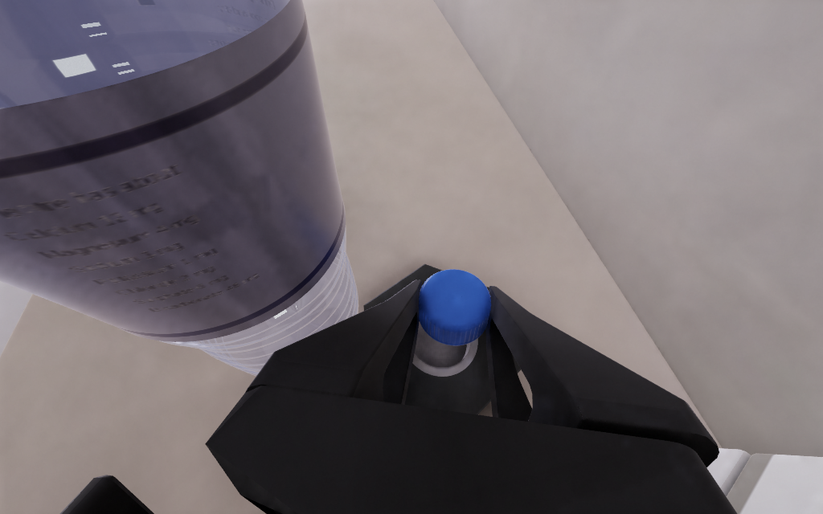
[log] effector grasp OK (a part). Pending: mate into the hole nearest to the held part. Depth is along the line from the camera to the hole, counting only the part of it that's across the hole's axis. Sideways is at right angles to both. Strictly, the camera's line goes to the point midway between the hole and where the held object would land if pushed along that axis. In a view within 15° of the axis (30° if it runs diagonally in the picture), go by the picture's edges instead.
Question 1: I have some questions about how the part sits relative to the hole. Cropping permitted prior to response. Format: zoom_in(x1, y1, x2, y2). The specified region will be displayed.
zoom_in(380, 270, 520, 410)
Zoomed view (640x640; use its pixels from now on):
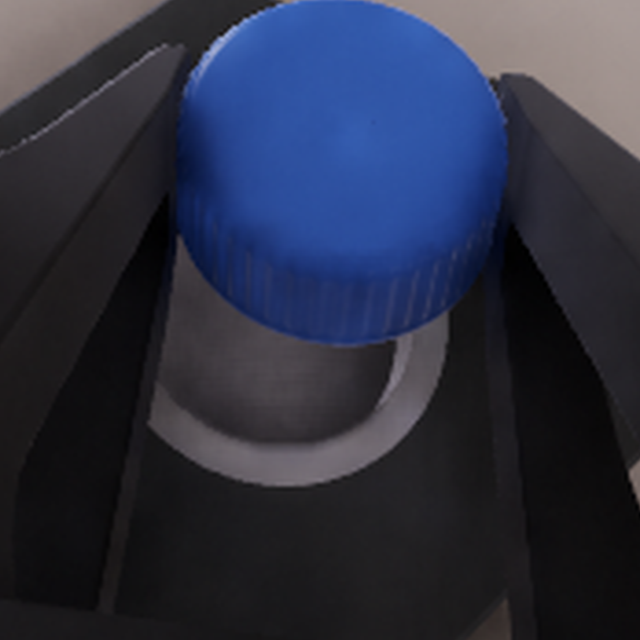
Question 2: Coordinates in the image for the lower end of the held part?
(332, 194)
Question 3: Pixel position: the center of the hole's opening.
(273, 298)
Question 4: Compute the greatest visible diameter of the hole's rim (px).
292
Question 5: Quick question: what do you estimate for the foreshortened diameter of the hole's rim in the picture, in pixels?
271
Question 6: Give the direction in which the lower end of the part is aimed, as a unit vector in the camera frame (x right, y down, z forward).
[0.05, 0.63, 0.77]
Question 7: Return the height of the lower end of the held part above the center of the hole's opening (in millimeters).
22.0
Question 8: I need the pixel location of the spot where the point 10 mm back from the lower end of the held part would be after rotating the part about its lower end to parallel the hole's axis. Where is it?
(354, 153)
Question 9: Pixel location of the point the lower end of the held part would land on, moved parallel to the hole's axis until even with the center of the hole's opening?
(292, 267)
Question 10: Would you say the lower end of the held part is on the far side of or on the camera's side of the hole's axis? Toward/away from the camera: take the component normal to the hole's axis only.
Far side
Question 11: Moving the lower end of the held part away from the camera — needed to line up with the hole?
No
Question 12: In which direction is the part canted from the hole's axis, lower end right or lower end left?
Right
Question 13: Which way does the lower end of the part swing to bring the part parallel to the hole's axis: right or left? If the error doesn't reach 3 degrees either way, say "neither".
Left
